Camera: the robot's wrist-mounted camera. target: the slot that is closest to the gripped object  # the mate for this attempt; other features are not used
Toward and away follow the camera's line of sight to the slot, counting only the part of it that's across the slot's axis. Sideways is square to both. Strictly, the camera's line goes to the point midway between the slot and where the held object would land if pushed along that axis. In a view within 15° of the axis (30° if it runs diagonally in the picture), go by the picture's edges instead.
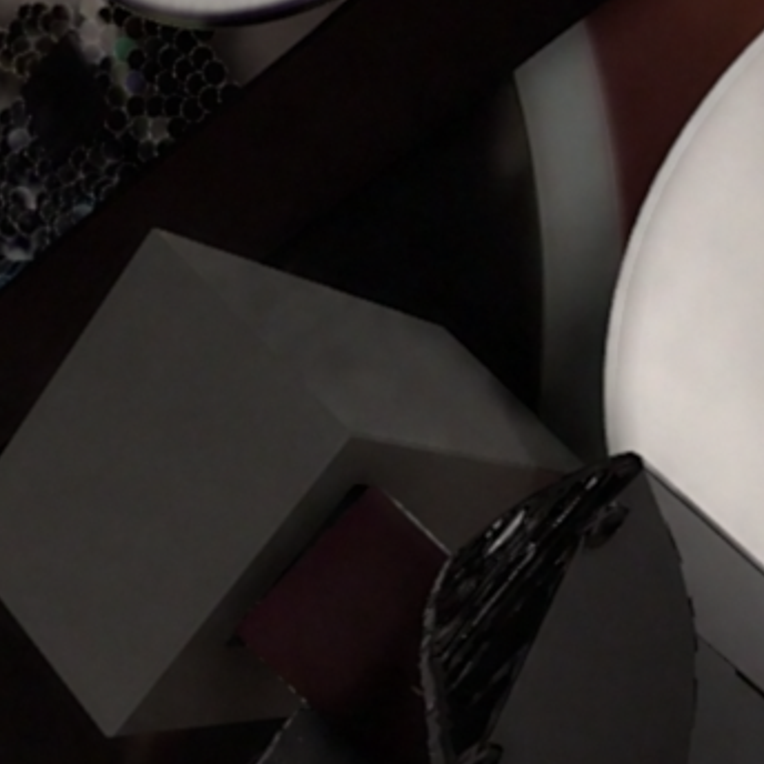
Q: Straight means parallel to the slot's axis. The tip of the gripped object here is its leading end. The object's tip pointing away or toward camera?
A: toward
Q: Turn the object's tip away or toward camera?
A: away
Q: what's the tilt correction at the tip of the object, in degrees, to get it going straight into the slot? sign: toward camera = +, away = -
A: -18°
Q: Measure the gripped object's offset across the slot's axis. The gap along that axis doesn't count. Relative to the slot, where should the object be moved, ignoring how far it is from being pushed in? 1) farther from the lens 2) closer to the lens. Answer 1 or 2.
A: 1
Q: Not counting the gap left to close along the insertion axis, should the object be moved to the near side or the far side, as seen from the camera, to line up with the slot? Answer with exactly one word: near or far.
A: far
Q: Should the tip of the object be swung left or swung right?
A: It should be swung right.
